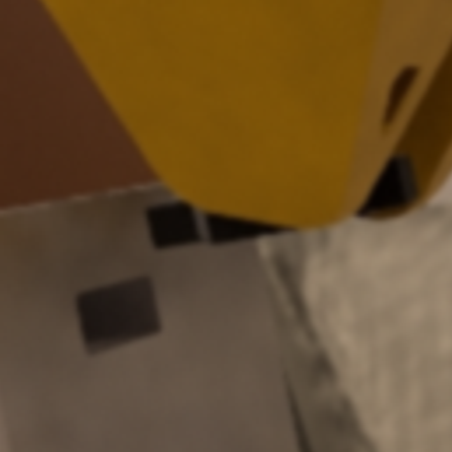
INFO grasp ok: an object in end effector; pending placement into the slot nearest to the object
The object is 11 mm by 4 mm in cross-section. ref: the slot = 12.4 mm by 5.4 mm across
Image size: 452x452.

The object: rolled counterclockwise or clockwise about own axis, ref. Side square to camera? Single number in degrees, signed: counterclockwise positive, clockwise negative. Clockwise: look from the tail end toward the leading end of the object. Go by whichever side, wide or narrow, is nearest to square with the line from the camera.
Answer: 6
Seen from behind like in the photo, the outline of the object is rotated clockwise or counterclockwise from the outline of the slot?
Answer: counterclockwise
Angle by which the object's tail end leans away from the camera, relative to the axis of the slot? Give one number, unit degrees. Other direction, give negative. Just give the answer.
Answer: 1
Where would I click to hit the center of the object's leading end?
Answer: (157, 225)
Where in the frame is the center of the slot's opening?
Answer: (119, 313)
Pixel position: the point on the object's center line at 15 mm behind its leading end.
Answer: (309, 197)
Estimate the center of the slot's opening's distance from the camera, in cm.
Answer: 14.0 cm
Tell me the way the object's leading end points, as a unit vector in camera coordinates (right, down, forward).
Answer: [-0.87, 0.19, 0.46]
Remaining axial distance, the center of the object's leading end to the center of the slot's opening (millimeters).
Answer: 5 mm
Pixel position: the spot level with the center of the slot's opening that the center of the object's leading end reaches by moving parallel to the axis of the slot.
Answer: (109, 234)
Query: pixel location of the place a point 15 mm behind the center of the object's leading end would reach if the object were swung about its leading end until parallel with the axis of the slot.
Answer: (308, 196)
